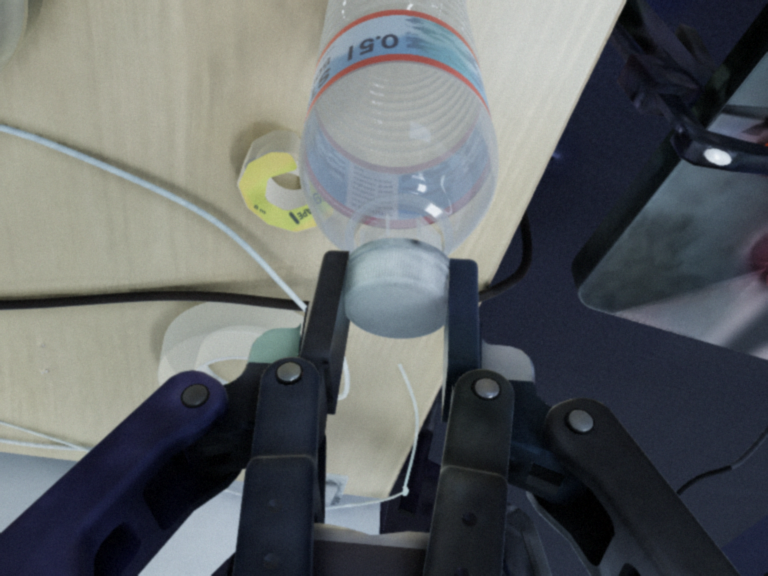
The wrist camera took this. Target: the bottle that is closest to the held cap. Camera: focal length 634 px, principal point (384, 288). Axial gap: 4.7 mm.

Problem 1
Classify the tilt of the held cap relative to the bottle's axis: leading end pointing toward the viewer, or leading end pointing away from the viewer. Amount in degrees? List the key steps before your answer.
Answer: If it were straight, the held cap would be seen about 43° from end-on
It's seen about 53° from end-on
Its back end leans 53 - 43 = 10° away from the viewer, so its leading end points toward the viewer
Answer: 10 degrees toward

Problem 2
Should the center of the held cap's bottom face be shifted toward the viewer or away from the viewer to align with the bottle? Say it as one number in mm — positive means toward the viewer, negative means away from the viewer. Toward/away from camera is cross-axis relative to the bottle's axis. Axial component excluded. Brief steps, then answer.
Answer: Leading end at (399, 272), bottle at (399, 265)
Gap along the axis ≈ 4.7 mm
Pushed straight on, it lands at (399, 260)
Its miss has a component of 4.7 px toward the viewer
Scale that way ≈ 2.79 px/mm
Offset = 4.7 / 2.79 = 1.7 mm
Answer: -1.7

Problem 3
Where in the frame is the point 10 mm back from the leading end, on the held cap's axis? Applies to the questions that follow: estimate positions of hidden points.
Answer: (397, 304)

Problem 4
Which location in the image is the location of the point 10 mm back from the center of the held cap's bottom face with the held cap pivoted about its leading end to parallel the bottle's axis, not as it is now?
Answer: (399, 299)

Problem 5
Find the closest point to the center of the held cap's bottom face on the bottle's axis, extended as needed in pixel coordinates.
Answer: (399, 277)
